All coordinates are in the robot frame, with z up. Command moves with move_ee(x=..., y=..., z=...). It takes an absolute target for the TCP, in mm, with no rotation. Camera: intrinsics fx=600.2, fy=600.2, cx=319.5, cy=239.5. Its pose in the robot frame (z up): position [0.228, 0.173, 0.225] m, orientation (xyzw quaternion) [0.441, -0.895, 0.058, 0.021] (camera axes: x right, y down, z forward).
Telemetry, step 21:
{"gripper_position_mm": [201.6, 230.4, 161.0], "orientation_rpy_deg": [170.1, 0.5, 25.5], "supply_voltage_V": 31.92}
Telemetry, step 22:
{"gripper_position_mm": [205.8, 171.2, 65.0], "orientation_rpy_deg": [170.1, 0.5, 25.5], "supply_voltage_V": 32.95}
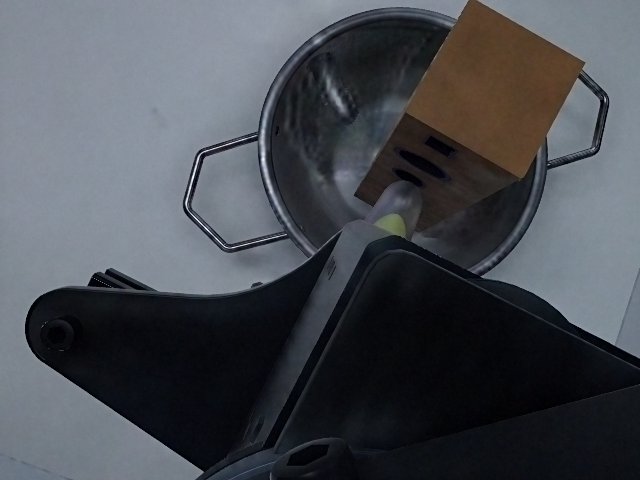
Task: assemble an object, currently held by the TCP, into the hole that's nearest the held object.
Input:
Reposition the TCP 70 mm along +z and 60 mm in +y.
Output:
move_ee(x=205.8, y=231.2, z=135.0)
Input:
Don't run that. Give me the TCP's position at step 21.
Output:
[201.6, 230.4, 161.0]
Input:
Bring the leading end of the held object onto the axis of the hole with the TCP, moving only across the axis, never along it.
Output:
move_ee(x=206.0, y=171.3, z=67.1)
